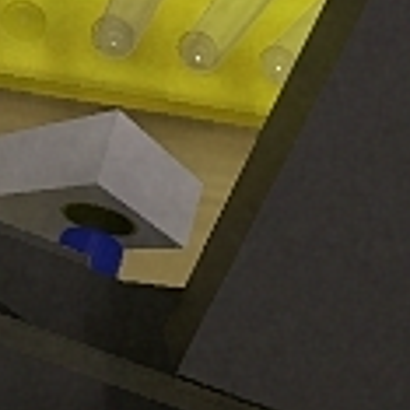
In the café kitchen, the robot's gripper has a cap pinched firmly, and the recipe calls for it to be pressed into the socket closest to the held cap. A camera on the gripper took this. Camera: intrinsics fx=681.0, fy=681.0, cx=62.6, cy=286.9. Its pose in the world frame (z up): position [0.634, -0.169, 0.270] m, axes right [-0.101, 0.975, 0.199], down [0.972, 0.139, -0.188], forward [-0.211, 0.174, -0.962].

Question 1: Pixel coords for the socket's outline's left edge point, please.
[64, 210]
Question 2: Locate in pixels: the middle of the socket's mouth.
[99, 220]
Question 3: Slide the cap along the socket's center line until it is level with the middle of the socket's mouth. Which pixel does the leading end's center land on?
[97, 226]
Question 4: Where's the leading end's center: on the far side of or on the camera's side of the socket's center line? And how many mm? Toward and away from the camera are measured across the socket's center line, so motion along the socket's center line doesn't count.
Hard to tell from this view: somewhere between 1 mm to the camera's side and 9 mm to the far side. I'd look again from closer, or from another side.
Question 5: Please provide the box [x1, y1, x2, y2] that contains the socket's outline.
[64, 204, 134, 235]
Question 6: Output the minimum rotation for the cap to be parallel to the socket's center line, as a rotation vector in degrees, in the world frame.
[0, 3, 0]
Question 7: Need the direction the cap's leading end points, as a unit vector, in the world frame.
[-0.98, 0.19, -0.04]
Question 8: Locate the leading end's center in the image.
[92, 241]
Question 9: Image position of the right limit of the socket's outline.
[134, 230]
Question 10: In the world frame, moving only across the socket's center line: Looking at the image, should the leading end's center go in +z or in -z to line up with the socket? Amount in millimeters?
+z, 4 mm
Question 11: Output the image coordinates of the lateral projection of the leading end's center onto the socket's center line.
[94, 236]
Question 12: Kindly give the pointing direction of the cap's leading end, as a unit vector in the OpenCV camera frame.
[0.27, -0.92, 0.28]
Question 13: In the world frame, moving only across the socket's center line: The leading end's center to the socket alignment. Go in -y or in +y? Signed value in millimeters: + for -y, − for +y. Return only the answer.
1
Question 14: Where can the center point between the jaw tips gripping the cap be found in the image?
[73, 300]
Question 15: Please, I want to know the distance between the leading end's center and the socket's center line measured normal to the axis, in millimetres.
4 mm
